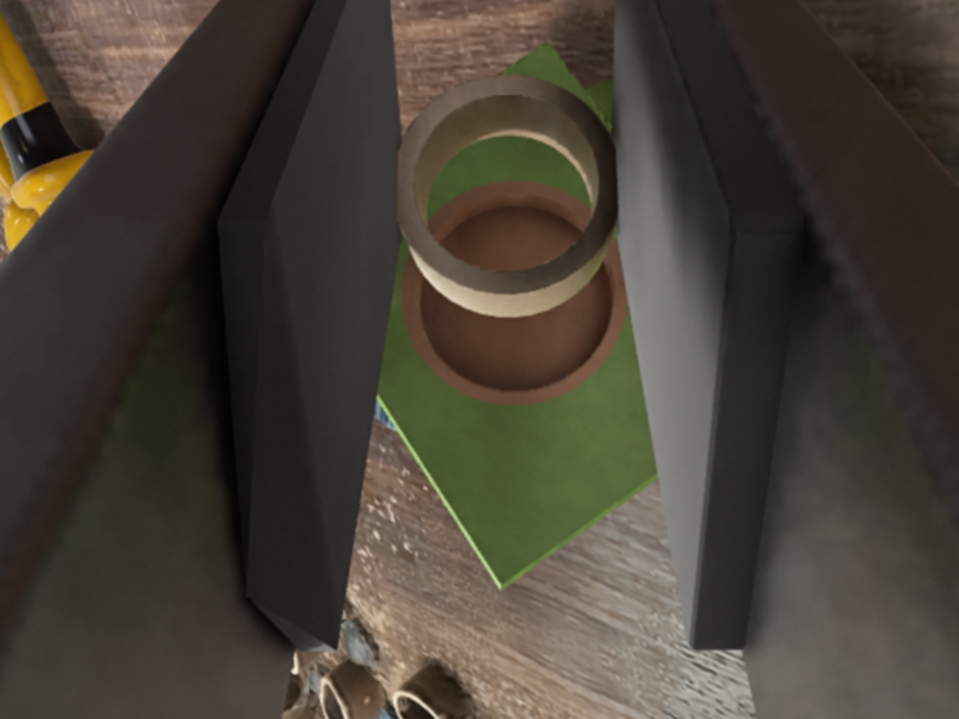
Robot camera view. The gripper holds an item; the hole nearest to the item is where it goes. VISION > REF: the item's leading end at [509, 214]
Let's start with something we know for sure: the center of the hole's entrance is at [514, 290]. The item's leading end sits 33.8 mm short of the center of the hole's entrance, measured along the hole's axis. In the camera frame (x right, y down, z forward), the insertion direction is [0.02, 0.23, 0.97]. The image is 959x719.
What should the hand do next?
It's lined up and straight, so guide it straight in.
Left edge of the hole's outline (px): [414, 290]
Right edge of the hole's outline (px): [614, 289]
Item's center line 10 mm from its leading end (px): [506, 184]
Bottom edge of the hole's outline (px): [514, 391]
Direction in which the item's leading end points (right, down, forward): [0.01, 0.26, 0.97]
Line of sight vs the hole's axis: 10°
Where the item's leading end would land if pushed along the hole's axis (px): [517, 277]
